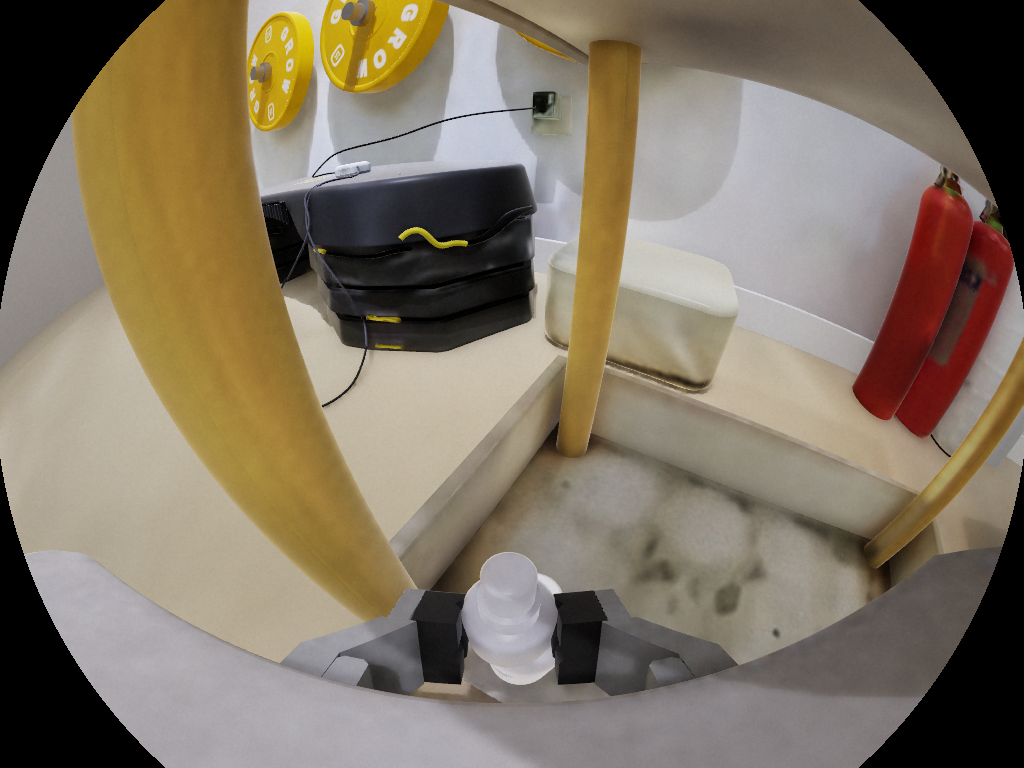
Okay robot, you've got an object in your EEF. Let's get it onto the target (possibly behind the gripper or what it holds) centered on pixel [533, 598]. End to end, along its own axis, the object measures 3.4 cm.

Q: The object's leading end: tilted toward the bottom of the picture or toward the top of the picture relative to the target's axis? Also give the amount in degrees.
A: down, 6°
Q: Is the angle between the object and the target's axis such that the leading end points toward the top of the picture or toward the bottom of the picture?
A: down
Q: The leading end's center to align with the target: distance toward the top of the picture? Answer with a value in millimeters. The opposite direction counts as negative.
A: +9.7
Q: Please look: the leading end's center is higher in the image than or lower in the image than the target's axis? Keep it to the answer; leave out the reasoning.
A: lower
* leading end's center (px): (509, 629)
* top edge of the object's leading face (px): (509, 593)
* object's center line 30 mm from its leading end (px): (508, 582)
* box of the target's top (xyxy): [503, 572, 562, 625]
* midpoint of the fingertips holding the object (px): (509, 614)
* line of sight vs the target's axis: 17°
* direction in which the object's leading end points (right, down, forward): [0.00, 0.84, 0.54]
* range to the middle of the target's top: 10.4 cm
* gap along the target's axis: 2.7 mm
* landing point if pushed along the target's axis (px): (509, 631)
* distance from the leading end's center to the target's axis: 11.7 mm
